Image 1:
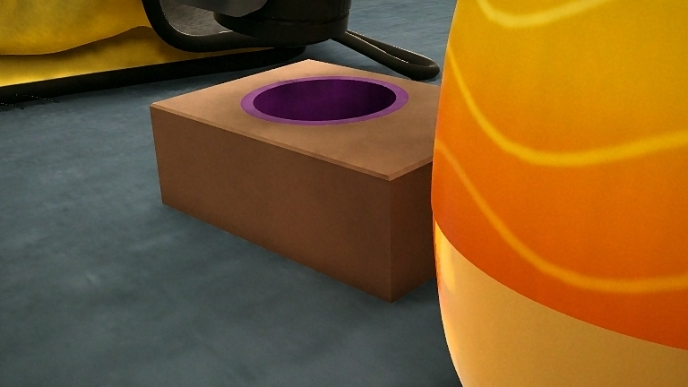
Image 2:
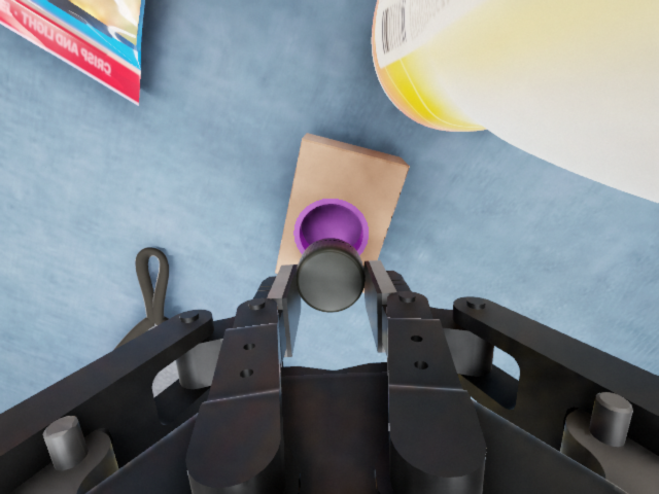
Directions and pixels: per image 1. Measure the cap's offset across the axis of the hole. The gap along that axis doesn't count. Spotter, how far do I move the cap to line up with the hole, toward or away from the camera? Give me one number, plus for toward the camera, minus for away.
+5.4 mm
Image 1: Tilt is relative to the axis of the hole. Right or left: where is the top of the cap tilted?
right
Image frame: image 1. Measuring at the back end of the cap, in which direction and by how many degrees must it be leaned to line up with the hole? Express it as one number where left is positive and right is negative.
+8°
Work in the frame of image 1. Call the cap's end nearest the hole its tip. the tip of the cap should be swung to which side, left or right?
right
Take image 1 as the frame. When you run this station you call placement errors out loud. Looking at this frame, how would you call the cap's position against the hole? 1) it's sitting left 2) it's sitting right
1
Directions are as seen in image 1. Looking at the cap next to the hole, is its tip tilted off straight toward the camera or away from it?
Its tip is tilted off away from the camera.
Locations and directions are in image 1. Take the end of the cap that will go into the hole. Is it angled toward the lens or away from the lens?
Away from the lens
